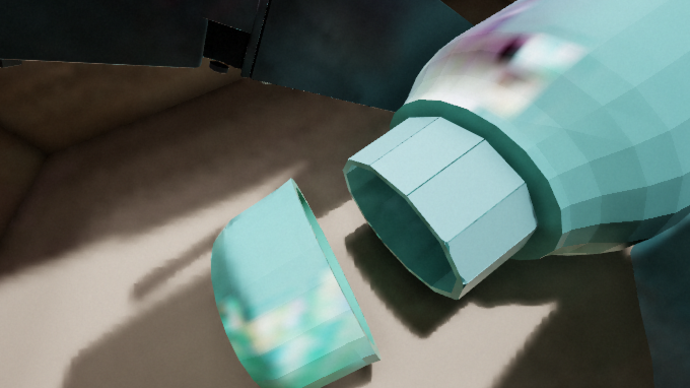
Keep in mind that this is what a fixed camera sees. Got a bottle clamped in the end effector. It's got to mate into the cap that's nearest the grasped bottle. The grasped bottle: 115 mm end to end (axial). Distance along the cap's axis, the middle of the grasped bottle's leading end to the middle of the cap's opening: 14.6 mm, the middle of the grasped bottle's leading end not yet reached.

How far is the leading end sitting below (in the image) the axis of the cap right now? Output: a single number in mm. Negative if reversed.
-0.2
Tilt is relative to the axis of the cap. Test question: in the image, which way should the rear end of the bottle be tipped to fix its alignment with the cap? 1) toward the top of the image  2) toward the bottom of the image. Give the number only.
2
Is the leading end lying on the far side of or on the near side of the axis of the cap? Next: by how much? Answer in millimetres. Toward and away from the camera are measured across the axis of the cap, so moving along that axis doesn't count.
Hard to tell from this view: probably between 10.0 mm to the near side and 9.0 mm to the far side. A closer look or another angle would help.
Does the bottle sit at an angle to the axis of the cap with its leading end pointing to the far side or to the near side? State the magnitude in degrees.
6° to the near side
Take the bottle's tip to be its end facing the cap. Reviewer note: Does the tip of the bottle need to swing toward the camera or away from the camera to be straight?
The tip needs to swing 6° away from the camera.
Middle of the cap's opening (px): [332, 257]
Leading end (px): [391, 226]
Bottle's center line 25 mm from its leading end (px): [477, 162]
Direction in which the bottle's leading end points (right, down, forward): [-0.83, 0.55, -0.13]
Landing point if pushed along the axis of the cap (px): [331, 257]
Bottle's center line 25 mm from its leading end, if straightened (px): [496, 172]
